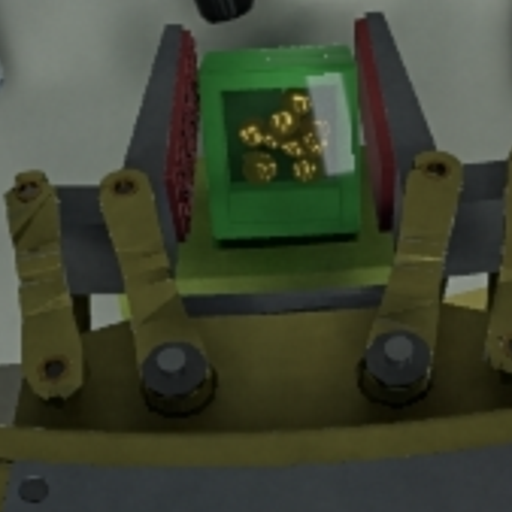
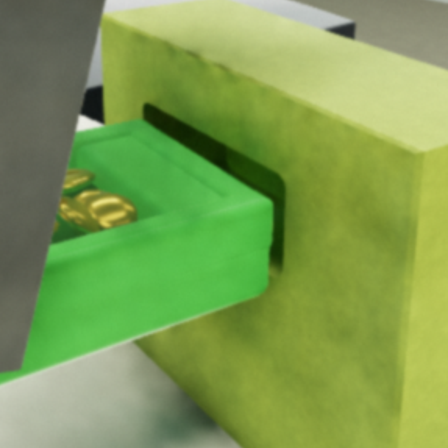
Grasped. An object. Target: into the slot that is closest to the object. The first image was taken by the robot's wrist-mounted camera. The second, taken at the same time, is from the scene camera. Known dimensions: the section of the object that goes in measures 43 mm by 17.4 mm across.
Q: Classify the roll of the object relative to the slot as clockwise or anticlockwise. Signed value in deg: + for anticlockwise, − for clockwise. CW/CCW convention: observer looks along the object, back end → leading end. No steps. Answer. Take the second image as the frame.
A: -1
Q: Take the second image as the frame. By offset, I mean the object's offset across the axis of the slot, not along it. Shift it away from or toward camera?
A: Toward
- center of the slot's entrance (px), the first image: (287, 228)
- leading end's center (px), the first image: (286, 222)
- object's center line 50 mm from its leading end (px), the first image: (277, 70)
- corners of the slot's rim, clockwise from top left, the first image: (215, 216), (358, 206), (364, 240), (211, 250)
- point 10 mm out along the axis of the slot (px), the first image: (285, 200)
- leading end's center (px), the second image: (203, 197)
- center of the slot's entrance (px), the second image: (206, 183)
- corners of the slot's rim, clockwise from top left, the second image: (142, 99), (285, 177), (282, 284), (144, 188)
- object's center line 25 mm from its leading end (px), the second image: (70, 232)
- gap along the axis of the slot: 0.0009 m
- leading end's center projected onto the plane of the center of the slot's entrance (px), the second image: (207, 196)
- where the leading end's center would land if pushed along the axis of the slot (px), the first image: (286, 224)
